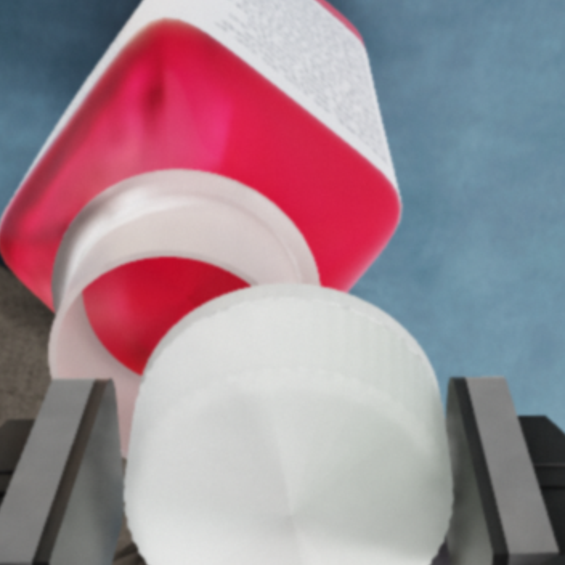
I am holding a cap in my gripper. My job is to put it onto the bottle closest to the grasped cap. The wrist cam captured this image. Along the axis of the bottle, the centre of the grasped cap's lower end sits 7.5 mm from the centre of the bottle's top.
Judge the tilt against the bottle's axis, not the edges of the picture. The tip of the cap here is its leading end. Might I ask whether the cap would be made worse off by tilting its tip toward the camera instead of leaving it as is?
Yes

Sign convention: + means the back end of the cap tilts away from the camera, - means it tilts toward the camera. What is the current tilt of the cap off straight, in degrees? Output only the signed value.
+4

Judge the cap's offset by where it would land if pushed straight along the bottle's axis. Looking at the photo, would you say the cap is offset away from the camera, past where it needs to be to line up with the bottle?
Yes

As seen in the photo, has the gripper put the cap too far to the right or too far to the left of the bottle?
It has put it too far to the right.
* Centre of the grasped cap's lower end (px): [291, 416]
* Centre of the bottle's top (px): [175, 365]
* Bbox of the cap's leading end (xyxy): [137, 282, 440, 533]
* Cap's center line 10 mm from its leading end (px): [290, 461]
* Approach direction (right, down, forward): [-0.08, -0.44, 0.89]
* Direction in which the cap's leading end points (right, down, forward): [-0.08, -0.50, 0.86]
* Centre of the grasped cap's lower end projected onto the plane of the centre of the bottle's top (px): [292, 388]
